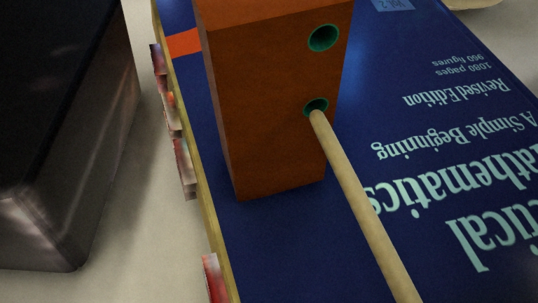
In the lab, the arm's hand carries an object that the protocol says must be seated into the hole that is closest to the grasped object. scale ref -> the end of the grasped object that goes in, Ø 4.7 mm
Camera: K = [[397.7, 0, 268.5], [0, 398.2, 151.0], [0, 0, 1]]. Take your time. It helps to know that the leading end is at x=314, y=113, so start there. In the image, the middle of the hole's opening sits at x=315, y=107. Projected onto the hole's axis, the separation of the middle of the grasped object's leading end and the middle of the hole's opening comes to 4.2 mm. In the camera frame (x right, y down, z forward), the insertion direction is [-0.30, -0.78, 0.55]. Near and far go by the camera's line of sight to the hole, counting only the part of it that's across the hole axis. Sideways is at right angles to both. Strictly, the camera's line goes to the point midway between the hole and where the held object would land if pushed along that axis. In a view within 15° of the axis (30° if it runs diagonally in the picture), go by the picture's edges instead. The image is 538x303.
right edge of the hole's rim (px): x=326, y=101
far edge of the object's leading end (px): x=316, y=117
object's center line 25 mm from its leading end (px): x=350, y=184
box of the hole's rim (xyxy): [304, 98, 327, 116]
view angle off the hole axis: 54°
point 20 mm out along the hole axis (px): x=342, y=160
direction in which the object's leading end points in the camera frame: [-0.29, -0.77, 0.57]
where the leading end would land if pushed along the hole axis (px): x=309, y=102
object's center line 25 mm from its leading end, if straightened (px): x=350, y=185

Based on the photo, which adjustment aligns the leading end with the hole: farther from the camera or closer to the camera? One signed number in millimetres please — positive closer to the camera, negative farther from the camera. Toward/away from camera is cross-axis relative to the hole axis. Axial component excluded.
-3

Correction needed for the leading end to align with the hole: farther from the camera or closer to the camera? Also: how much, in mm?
3 mm farther
